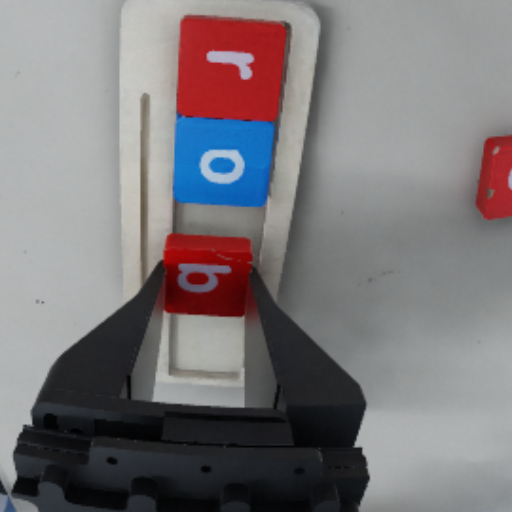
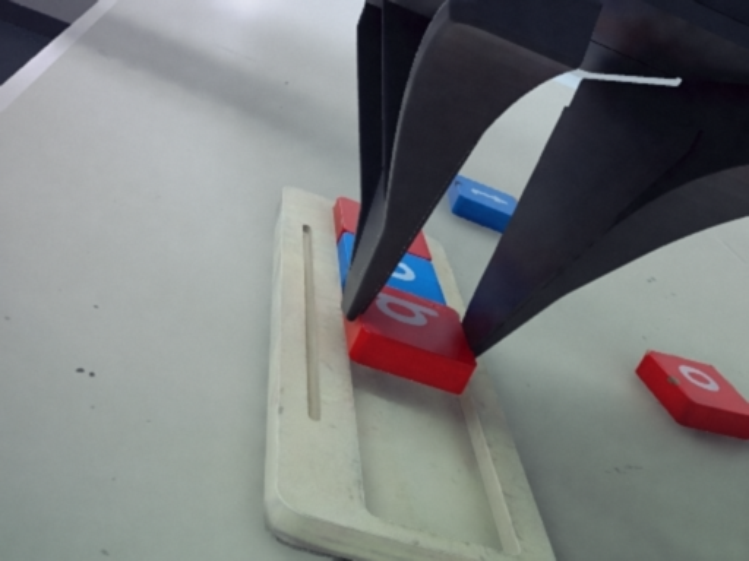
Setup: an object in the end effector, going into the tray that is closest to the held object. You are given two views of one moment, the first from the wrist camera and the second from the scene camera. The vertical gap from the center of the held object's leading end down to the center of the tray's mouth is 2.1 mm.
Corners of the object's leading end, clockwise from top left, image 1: x=165, y=232, x=252, y=237, x=244, y=302, x=165, y=297
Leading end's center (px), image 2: x=399, y=347
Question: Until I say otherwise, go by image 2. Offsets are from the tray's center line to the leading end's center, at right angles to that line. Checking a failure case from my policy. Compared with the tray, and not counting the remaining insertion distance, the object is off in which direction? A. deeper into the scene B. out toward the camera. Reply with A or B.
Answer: A
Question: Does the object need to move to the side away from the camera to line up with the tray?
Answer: No
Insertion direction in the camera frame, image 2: [-0.38, 0.84, 0.38]
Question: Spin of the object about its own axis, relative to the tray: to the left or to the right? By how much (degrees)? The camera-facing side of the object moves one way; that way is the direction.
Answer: 0.6° right
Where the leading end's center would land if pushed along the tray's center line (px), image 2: x=396, y=354
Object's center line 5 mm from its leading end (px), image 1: x=206, y=277
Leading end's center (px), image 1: x=207, y=269
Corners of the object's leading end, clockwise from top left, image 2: x=340, y=302, x=443, y=335, x=463, y=397, x=348, y=361
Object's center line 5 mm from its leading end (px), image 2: x=407, y=332
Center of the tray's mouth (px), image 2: x=414, y=392
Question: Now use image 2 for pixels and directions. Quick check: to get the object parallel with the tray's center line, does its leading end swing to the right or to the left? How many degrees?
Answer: 0.0°
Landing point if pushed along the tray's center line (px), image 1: x=207, y=265
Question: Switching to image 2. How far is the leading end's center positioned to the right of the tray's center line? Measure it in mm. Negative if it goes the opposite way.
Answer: -8.5
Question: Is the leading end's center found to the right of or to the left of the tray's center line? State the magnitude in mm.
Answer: 8.5 mm left
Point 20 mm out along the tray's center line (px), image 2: x=447, y=326
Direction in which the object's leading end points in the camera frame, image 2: [-0.39, 0.84, 0.37]
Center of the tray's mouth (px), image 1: x=212, y=298
